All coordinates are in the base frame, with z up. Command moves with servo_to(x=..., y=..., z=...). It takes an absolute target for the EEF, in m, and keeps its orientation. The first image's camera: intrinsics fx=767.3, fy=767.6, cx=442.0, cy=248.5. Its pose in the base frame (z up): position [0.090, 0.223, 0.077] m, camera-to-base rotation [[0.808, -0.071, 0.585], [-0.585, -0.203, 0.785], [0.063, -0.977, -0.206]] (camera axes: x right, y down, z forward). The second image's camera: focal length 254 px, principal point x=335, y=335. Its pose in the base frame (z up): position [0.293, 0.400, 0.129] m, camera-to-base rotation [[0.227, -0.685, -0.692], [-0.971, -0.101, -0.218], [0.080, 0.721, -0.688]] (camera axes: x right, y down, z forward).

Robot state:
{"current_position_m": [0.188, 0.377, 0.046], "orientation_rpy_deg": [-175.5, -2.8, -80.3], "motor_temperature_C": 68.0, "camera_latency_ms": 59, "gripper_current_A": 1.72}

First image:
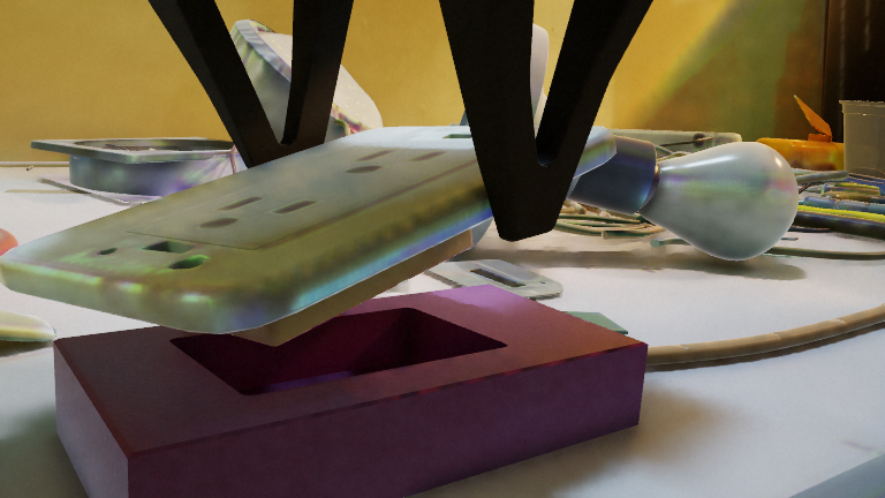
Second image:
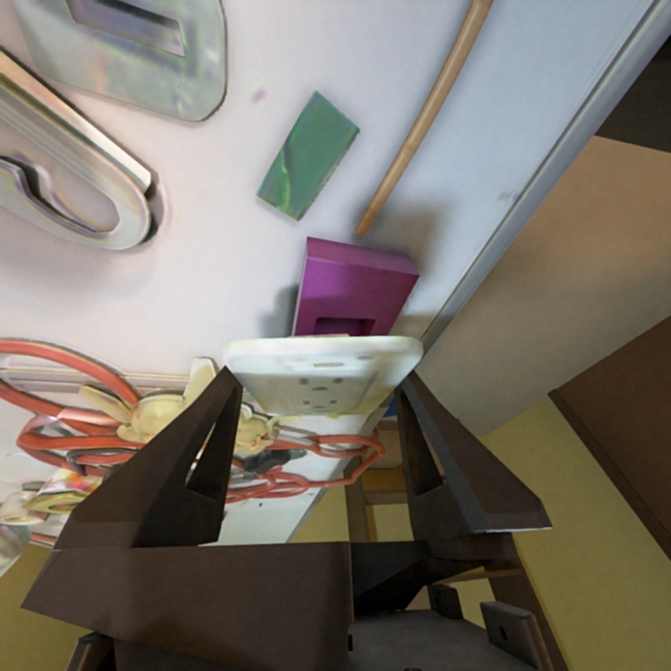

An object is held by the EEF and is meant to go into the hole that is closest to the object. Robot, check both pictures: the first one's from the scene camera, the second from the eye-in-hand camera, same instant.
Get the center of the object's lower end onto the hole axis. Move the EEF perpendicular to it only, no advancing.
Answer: servo_to(x=0.184, y=0.365, z=0.046)

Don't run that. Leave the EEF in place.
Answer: servo_to(x=0.188, y=0.377, z=0.046)
